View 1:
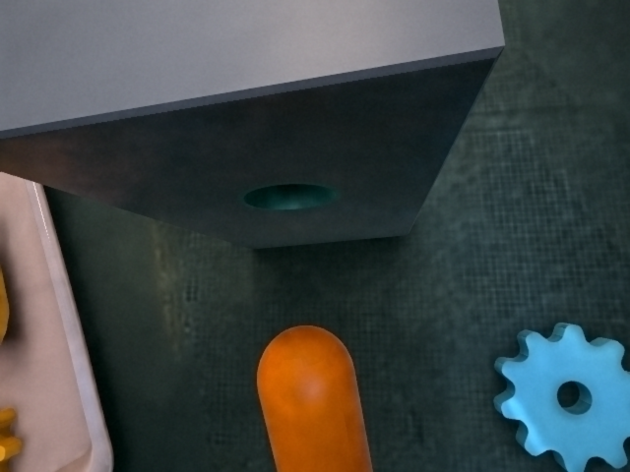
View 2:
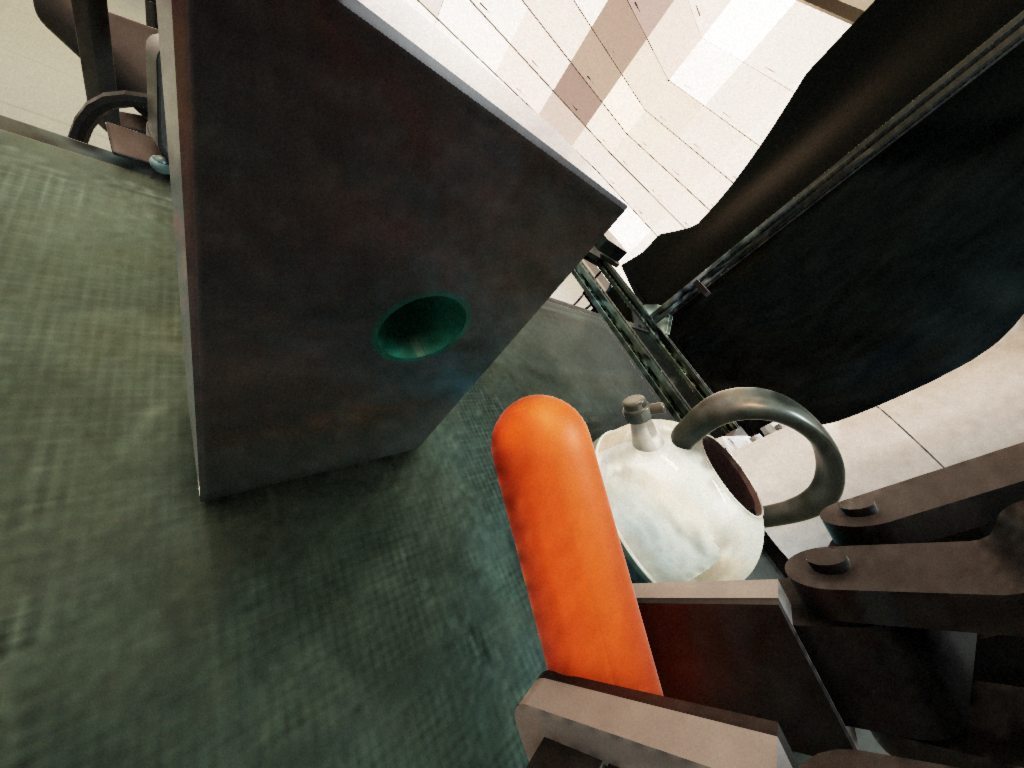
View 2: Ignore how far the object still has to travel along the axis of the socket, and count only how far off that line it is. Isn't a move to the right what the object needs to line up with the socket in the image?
No
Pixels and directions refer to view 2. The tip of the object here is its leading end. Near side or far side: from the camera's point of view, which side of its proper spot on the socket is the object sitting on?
Near side
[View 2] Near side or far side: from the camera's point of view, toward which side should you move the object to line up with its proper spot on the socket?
Far side
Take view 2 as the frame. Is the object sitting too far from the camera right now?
No
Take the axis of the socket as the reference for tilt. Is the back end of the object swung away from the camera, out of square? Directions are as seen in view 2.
Yes
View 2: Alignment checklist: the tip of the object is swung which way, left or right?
right
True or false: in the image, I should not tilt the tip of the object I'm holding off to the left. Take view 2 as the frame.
False
